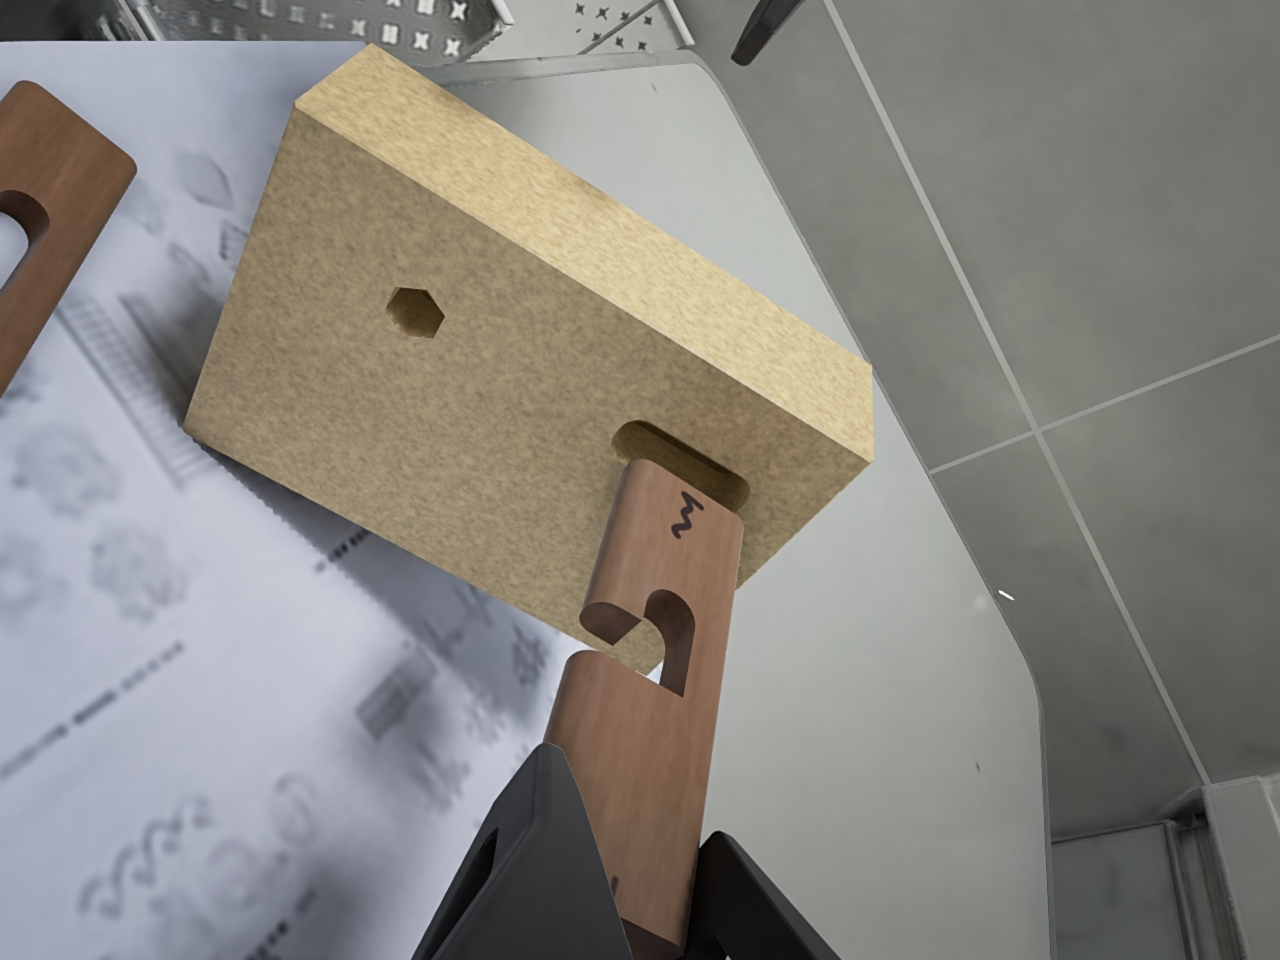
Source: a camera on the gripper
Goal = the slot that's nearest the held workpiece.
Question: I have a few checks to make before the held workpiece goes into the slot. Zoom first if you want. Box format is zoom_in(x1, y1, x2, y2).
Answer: zoom_in(360, 180, 1050, 870)
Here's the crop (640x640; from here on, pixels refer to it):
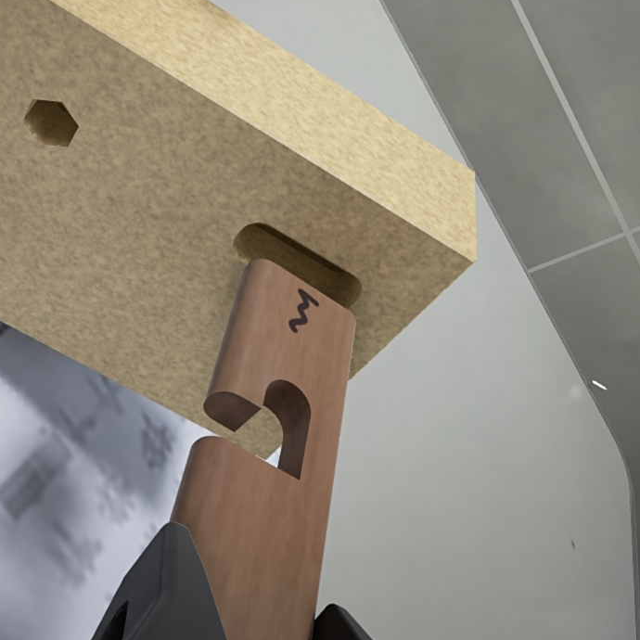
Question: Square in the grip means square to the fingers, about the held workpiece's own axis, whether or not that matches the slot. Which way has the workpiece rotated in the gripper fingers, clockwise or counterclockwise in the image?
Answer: Clockwise
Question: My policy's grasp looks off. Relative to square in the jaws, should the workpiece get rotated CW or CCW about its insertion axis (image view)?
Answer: CCW
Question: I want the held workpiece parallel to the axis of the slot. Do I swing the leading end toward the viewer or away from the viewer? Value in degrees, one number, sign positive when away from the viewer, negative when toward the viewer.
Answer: 1
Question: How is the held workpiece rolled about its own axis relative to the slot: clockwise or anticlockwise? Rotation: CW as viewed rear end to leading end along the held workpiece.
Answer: clockwise
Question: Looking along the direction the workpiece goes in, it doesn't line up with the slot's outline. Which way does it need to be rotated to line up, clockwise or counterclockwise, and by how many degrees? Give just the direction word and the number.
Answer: counterclockwise 3
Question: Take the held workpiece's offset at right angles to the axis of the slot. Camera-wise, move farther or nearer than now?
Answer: Nearer
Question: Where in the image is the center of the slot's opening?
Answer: (297, 268)
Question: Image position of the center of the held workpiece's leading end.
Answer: (299, 298)
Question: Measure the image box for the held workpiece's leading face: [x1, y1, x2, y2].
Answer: [242, 259, 355, 336]
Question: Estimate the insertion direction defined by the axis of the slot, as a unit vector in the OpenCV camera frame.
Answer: [0.17, -0.63, 0.76]
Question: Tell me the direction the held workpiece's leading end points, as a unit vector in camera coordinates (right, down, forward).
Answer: [0.17, -0.64, 0.75]
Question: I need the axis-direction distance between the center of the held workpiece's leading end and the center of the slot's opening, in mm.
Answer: 6.8 mm
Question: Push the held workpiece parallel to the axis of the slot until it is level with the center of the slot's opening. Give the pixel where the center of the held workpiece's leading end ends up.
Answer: (303, 279)
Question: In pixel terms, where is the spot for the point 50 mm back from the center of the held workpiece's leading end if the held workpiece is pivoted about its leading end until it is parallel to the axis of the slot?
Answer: (262, 476)
